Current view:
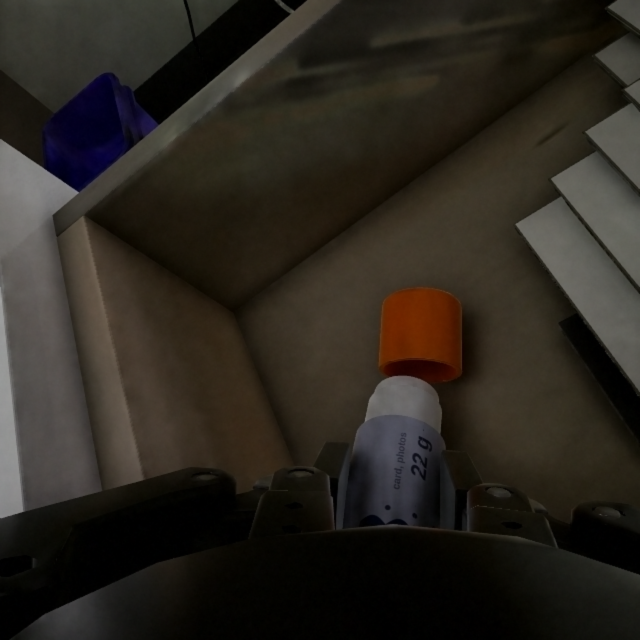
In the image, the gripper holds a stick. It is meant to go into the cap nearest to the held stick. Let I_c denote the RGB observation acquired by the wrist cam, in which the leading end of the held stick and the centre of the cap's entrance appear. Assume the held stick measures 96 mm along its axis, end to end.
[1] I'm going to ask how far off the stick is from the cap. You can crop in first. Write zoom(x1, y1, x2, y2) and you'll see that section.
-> zoom(300, 320, 570, 590)
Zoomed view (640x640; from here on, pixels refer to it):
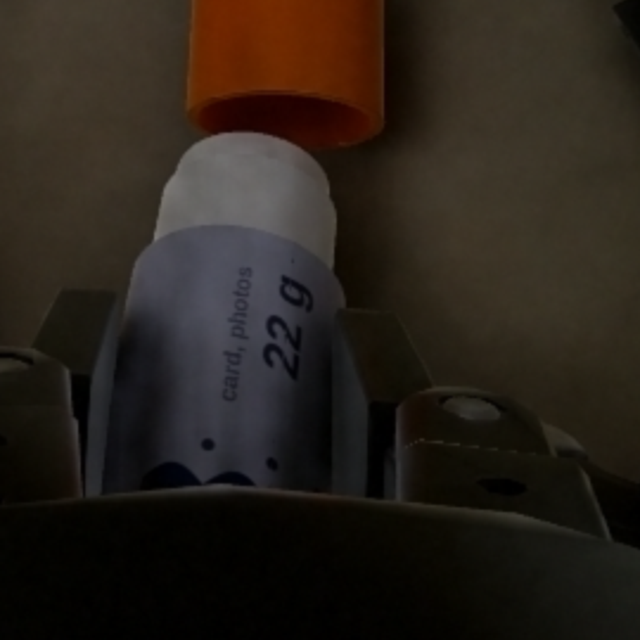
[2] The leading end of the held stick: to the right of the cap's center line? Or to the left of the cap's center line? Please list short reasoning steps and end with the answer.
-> Leading end at (251, 185), cap at (283, 122)
Gap along the axis ≈ 9.1 mm
Pushed straight in, it lands at (253, 121)
Its miss has a component of 30.1 px to the left
Scale that way ≈ 7.36 px/mm
Offset = 30.1 / 7.36 = 4.1 mm
Answer: Left
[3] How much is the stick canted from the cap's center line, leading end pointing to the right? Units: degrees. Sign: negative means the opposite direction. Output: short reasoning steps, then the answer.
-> Leading end at (251, 185)
30 mm back along its center line: (225, 373)
If it were straight, that would be at (243, 414)
The difference has a component of 17.6 px to the left
At about 8.21 px/mm, that's 17.6 / 8.21 = 2.1 mm
Its tail end leans asin(2.1 / 30) = 4° that way, so its leading end points to the right
Answer: 4
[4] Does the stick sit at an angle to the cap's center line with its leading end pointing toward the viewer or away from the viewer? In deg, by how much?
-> Away, 27°
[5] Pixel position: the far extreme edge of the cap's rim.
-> (282, 147)
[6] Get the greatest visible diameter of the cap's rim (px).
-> 176 px
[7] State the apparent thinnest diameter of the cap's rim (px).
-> 53 px
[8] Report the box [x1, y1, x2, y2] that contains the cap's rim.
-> [196, 94, 372, 148]
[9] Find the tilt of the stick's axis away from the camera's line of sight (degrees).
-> 49°
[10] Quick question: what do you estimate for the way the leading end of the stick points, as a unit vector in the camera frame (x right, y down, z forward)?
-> [0.21, -0.65, 0.73]
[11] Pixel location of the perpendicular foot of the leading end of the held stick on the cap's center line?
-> (282, 187)
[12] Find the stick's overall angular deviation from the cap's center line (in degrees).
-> 27°
